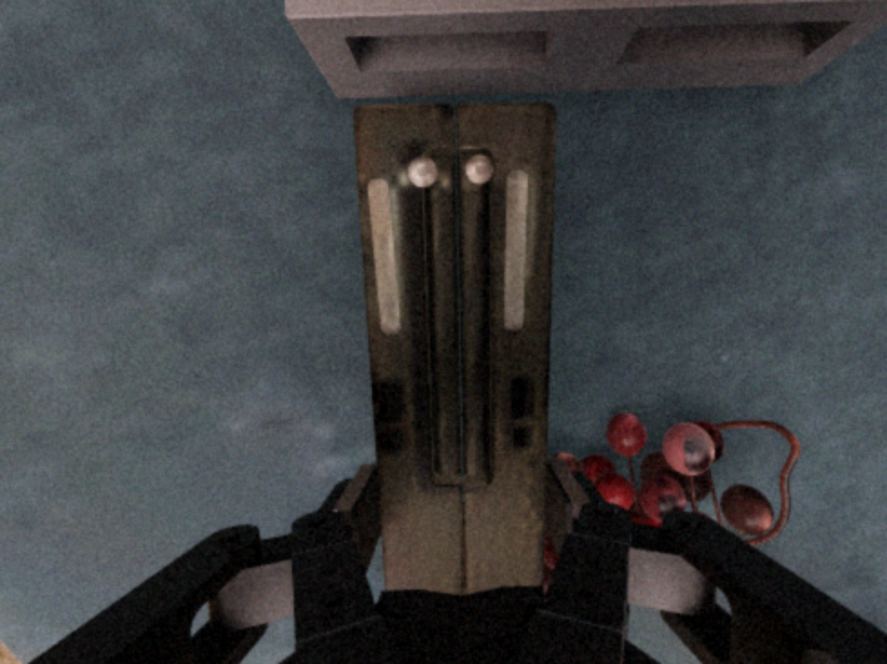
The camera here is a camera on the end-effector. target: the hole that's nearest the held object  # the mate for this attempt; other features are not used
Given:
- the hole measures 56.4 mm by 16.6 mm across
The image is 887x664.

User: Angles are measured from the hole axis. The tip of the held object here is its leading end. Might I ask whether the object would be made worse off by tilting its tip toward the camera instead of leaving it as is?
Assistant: Yes
